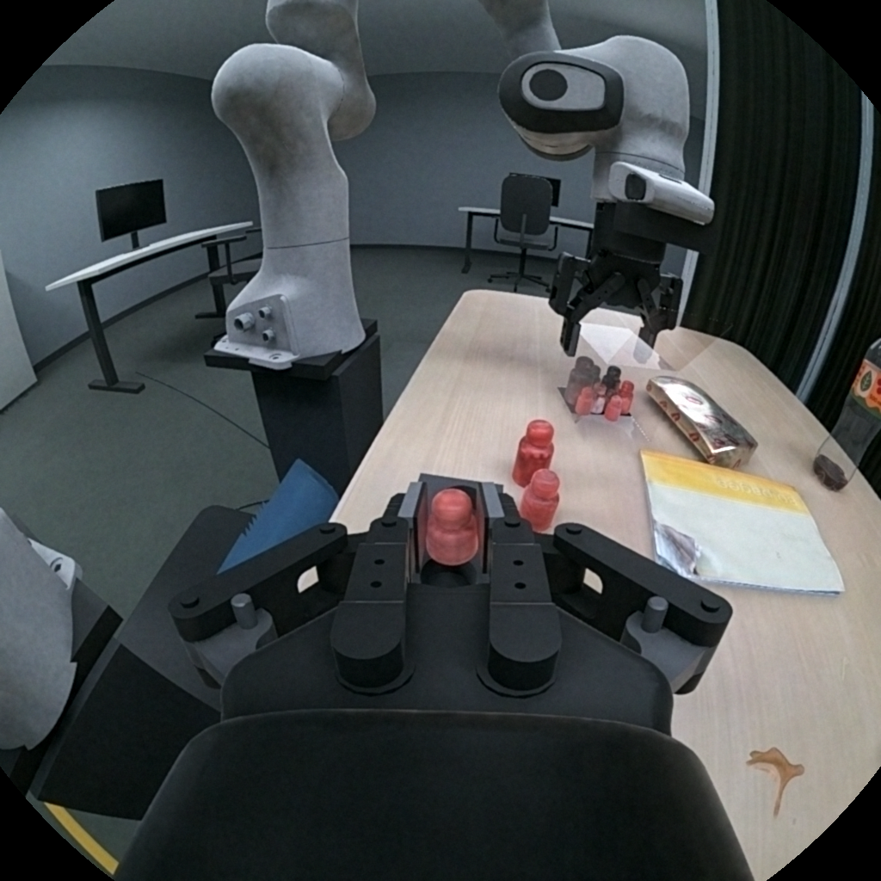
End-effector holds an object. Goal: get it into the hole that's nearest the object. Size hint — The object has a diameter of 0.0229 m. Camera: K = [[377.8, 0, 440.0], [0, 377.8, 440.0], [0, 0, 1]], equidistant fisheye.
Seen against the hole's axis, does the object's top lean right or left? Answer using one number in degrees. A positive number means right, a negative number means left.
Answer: -4

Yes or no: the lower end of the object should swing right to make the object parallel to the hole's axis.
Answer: no

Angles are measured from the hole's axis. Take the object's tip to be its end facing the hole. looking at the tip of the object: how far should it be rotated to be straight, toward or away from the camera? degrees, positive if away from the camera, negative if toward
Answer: +4°

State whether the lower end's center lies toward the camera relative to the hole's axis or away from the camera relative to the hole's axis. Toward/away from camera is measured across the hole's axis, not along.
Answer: away

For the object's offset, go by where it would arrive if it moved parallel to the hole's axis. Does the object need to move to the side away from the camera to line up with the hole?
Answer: No
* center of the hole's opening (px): [448, 576]
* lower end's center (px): [452, 546]
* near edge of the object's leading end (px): [449, 565]
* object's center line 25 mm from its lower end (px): [451, 505]
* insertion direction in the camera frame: [-0.04, 0.80, 0.60]
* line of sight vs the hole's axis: 33°
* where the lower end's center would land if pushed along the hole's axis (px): [449, 574]
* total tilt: 6°
